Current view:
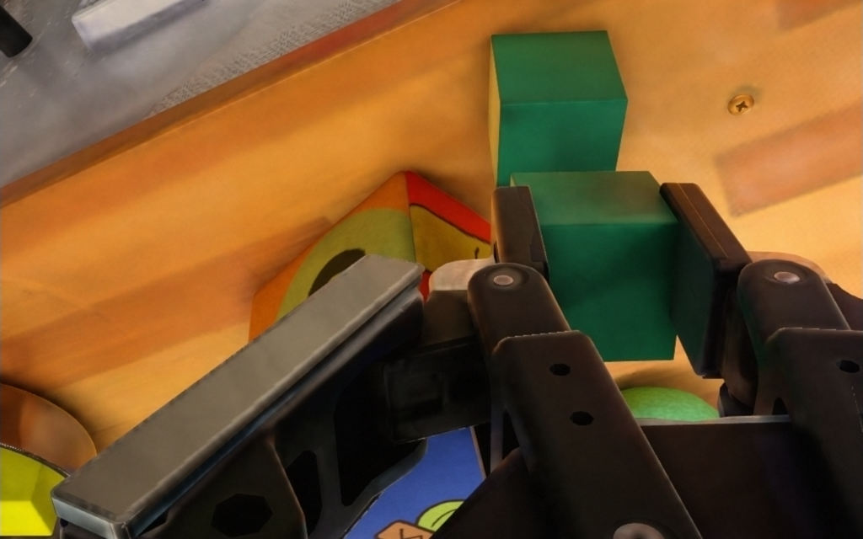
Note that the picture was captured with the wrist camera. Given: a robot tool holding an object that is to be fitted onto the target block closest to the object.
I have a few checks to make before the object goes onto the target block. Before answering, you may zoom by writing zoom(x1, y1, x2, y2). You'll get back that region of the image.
zoom(340, 30, 770, 460)
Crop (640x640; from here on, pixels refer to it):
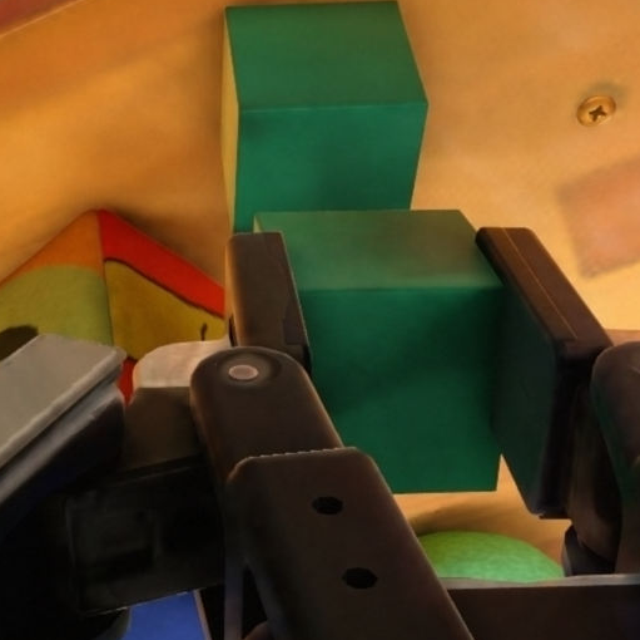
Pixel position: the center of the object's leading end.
[351, 305]
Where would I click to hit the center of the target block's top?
[326, 181]
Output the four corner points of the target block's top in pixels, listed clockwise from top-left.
[237, 109], [431, 102], [405, 245], [231, 252]
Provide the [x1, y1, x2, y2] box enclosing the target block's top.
[231, 102, 431, 252]
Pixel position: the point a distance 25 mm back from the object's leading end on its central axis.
[386, 382]
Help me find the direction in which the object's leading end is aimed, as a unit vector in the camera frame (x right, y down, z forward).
[-0.03, -0.43, 0.90]
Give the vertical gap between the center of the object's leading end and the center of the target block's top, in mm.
28 mm
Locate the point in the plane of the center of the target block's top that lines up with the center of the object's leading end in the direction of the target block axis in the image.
[325, 180]
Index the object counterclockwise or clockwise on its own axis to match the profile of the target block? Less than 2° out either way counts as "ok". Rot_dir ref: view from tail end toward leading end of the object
ok
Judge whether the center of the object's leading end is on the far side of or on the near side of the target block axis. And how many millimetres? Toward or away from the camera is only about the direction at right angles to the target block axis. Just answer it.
0 mm
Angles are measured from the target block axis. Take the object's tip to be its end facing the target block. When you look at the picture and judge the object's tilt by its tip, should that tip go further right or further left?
The tip should go further right.
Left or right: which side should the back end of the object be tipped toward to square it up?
Left
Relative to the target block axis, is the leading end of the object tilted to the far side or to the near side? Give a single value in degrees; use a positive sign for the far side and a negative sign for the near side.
21
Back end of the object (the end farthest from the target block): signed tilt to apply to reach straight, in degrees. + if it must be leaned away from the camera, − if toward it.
21°
